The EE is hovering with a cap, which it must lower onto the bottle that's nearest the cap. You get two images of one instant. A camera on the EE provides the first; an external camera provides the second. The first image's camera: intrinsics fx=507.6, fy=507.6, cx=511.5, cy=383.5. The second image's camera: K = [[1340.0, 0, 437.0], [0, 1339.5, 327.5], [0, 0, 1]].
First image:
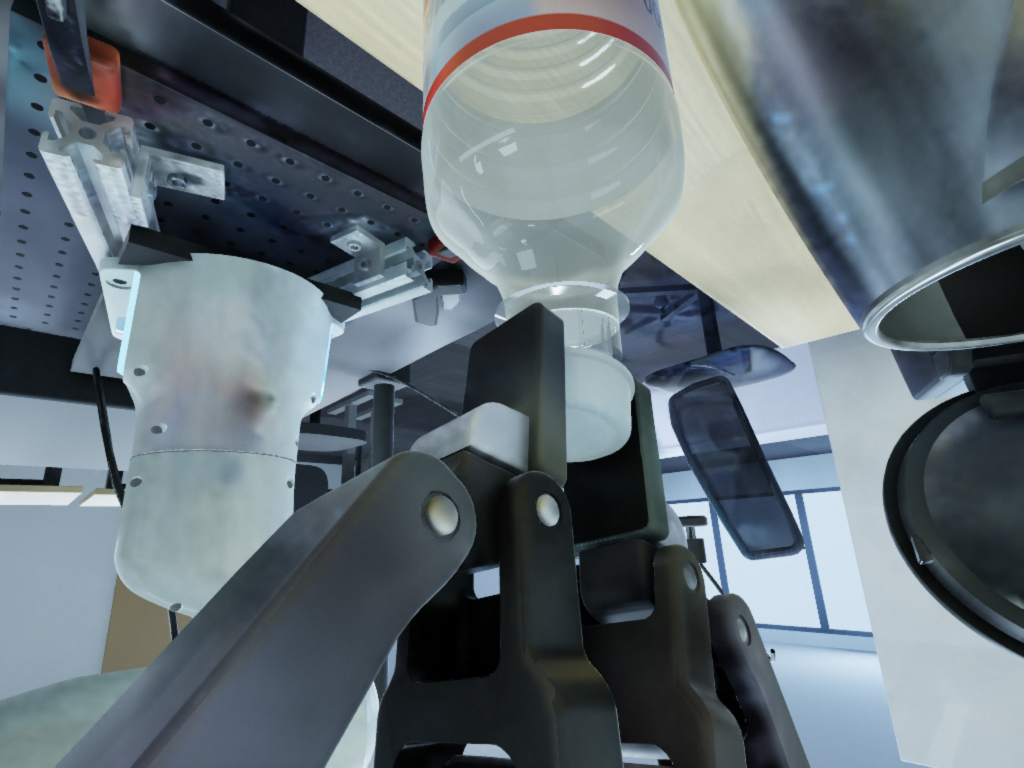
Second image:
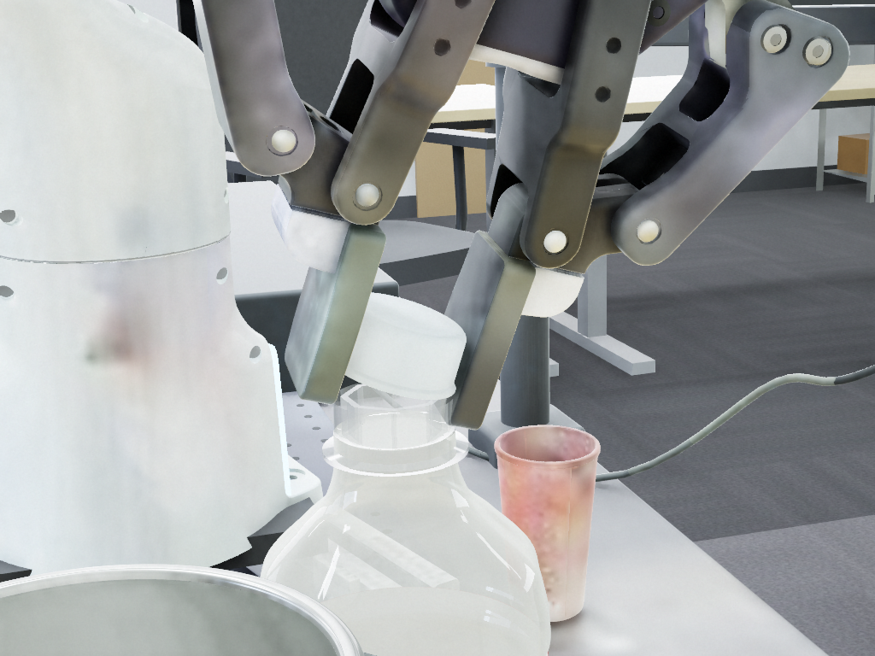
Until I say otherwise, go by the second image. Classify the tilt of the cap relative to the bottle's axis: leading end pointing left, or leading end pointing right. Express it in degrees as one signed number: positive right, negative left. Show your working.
Leading end at (388, 369)
10 mm back along its center line: (403, 325)
If it were straight, that would be at (386, 322)
The difference has a component of 16.0 px right
At about 4.91 px/mm, that's 16.0 / 4.91 = 3.3 mm
Its tail end leans asin(3.3 / 10) = 19° that way, so its leading end points left
Answer: -19

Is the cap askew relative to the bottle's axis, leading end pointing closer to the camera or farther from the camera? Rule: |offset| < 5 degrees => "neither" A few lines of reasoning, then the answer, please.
If it were straight, the cap would be seen about 74° from end-on
It's seen about 72° from end-on
Its tail end leans 74 - 72 = 2° closer to the camera, so its leading end points farther from the camera
Answer: neither
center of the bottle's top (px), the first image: (565, 363)
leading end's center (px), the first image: (567, 387)
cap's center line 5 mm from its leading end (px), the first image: (566, 406)
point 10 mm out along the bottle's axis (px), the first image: (568, 407)
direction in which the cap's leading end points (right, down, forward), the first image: [0.08, -0.82, 0.56]
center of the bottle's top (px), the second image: (393, 394)
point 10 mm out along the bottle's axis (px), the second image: (391, 347)
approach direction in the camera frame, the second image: [0.03, 0.97, 0.25]
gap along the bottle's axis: 5.3 mm
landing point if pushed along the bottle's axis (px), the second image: (389, 394)
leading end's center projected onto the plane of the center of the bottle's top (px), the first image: (565, 364)

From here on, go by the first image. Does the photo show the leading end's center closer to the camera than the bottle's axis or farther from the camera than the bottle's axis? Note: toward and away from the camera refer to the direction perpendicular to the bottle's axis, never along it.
farther

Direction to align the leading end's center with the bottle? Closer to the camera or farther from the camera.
closer
